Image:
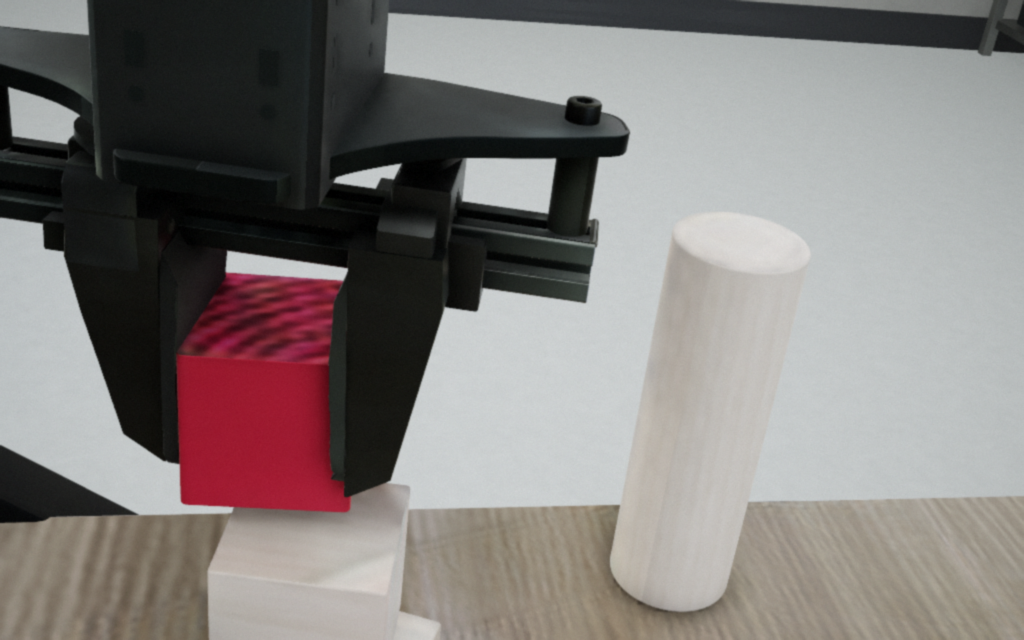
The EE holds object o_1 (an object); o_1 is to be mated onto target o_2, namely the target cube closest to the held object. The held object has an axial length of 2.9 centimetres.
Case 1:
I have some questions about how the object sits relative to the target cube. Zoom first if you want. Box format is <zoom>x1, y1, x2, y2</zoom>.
<zoom>110, 220, 530, 640</zoom>
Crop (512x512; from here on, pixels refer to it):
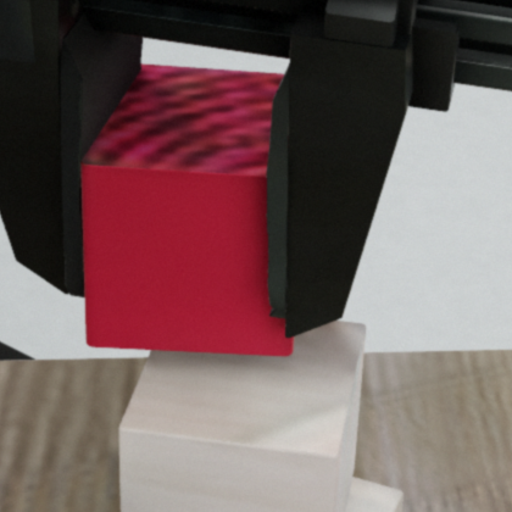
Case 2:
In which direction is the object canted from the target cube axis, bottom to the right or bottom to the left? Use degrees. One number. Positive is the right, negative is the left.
0
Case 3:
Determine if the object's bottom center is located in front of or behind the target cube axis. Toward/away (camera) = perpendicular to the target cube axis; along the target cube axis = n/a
Behind
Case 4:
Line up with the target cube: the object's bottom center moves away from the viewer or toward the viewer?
Toward
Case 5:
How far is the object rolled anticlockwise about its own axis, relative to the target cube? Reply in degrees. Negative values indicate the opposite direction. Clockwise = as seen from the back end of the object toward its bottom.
7
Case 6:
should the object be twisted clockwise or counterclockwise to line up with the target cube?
clockwise
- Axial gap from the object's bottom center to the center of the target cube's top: 4.7 mm
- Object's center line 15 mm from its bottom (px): (202, 205)
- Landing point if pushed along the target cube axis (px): (200, 316)
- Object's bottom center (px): (200, 290)
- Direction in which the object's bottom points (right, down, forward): [-0.11, 0.87, 0.49]
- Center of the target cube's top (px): (249, 370)
